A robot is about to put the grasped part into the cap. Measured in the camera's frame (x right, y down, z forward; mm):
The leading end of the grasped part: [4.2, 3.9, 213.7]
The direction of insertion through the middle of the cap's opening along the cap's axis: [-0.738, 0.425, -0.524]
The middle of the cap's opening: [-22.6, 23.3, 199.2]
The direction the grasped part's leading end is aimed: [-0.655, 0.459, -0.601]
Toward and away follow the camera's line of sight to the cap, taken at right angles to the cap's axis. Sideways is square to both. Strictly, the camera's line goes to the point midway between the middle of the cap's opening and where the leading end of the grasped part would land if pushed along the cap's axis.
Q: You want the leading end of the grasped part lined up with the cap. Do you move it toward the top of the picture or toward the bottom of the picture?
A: Down

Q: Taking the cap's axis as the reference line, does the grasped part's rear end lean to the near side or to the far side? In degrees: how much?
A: 5 degrees to the far side

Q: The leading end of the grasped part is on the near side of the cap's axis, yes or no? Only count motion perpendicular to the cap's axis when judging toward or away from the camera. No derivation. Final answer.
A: Yes

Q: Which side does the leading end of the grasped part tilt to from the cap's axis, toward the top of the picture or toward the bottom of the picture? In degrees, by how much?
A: 4 degrees down
